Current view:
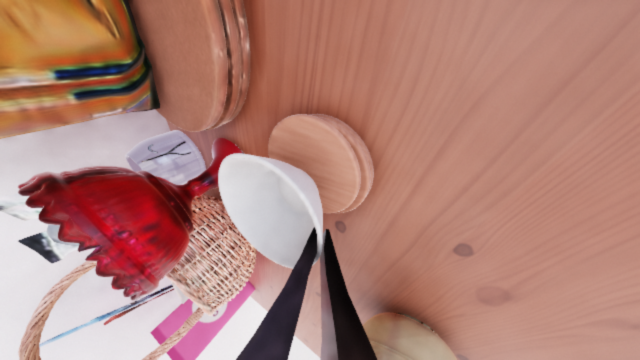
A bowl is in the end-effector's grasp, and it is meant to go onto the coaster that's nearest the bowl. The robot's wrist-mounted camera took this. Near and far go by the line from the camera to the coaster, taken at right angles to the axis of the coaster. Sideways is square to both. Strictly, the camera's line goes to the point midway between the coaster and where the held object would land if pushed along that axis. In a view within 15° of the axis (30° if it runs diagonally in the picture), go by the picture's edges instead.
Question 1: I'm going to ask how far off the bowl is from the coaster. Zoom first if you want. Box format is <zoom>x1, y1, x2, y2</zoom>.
<zoom>230, 80, 460, 310</zoom>
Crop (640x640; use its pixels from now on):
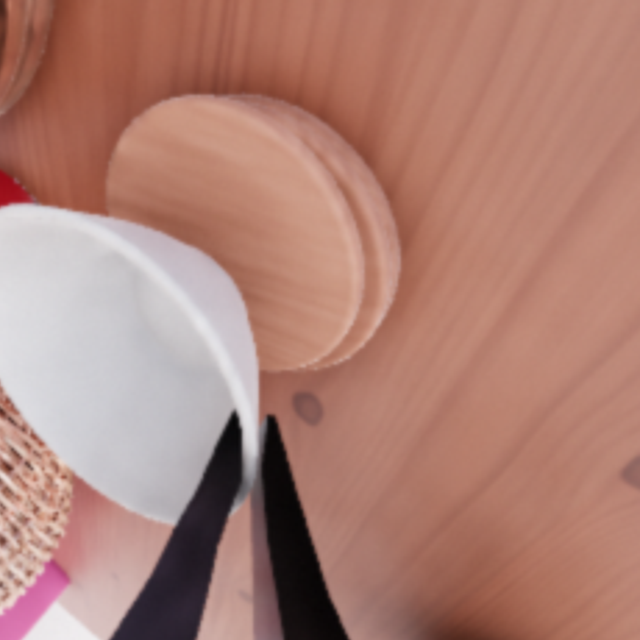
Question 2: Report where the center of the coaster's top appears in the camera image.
[216, 252]
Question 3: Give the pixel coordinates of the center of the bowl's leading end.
[189, 305]
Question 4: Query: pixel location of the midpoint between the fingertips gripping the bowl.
[250, 416]
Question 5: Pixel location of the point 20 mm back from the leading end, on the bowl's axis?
[143, 342]
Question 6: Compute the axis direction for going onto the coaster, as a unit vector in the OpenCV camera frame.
[0.53, -0.50, 0.69]
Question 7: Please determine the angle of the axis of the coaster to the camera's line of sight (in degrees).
48
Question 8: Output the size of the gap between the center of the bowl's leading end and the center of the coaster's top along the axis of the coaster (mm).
14
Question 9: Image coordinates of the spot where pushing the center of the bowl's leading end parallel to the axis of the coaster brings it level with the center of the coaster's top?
[215, 281]
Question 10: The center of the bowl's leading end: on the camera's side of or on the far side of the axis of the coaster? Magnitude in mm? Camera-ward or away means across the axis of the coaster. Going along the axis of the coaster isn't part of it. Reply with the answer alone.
9 mm to the far side
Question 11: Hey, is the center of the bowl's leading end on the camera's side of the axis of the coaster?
no
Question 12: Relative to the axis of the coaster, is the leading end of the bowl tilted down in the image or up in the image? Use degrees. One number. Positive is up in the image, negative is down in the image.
-2
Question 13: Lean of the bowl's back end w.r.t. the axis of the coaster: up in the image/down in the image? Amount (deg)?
2 degrees up
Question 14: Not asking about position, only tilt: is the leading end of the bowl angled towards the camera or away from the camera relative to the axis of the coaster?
away
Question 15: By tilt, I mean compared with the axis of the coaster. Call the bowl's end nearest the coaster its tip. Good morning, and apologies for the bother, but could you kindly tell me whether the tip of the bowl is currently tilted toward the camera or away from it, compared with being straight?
Away
